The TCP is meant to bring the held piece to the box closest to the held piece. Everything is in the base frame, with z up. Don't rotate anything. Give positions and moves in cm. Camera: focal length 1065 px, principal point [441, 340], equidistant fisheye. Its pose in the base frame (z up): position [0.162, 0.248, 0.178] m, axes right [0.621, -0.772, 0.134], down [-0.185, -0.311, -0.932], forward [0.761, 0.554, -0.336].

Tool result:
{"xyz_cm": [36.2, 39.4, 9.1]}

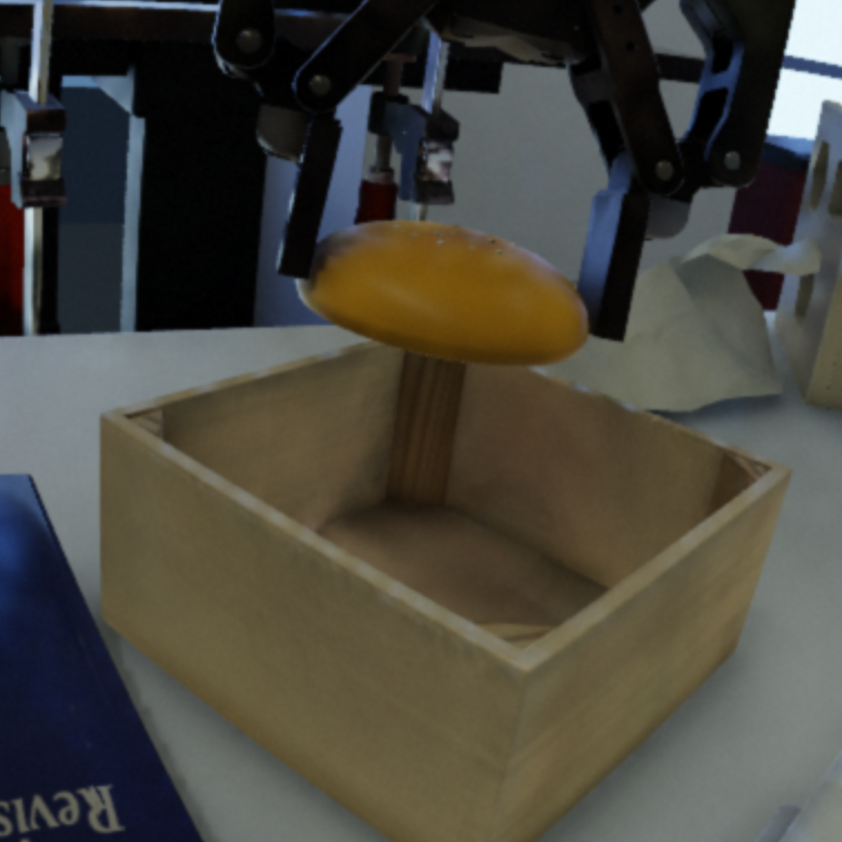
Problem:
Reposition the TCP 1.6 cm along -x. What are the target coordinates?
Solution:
[34.6, 39.4, 9.1]
